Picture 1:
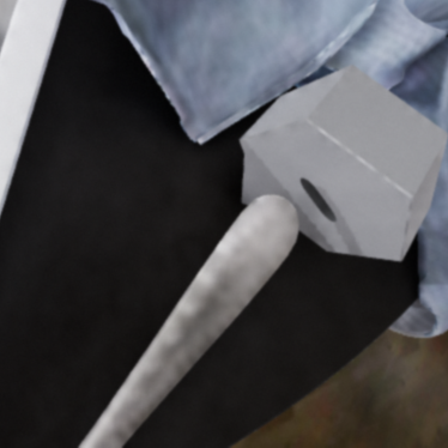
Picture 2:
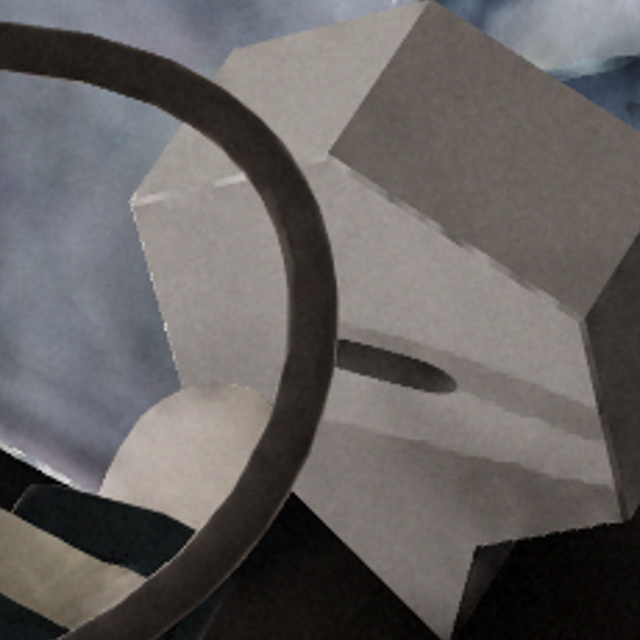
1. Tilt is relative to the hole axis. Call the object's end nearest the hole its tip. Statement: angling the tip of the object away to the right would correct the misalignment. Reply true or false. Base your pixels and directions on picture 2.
true

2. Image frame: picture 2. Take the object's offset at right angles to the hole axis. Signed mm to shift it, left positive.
-12.0 mm

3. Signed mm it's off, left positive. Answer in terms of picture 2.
12.0 mm

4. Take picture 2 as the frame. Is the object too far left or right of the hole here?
left

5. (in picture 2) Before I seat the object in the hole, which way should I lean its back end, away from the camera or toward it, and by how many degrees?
Toward the camera, by 4 degrees.

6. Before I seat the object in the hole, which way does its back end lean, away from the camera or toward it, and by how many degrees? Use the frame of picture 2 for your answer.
Away from the camera, by 4 degrees.
